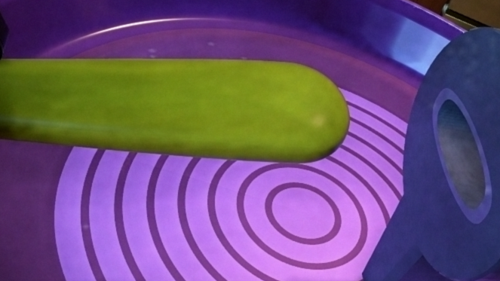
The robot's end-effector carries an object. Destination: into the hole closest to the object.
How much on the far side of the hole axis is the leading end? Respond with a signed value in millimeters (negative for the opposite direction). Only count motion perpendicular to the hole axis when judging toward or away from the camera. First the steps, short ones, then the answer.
Leading end at (347,112), hole at (459,151)
Gap along the axis ≈ 19.5 mm
Pushed straight in, it lands at (439,125)
Its miss has a component of 22.8 px away from the camera
Scale that way ≈ 2.69 px/mm
Offset = 22.8 / 2.69 = 8.5 mm
Answer: 8.5
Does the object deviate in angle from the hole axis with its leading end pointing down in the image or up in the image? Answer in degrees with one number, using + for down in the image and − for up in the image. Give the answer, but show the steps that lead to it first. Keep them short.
Leading end at (347,112)
50 mm back along its center line: (59,98)
If it were straight, that would be at (61,73)
The difference has a component of 25.2 px down in the image
At about 6.14 px/mm, that's 25.2 / 6.14 = 4.1 mm
Its tail end leans asin(4.1 / 50) = 5° that way, so its leading end points up in the image
Answer: -5
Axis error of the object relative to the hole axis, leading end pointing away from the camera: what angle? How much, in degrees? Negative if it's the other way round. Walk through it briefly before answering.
If it were straight, the object would be seen about 69° from end-on
It's seen about 72° from end-on
Its tail end leans 72 - 69 = 3° away from the camera, so its leading end points towards the camera
Answer: -3
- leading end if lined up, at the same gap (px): (362,139)
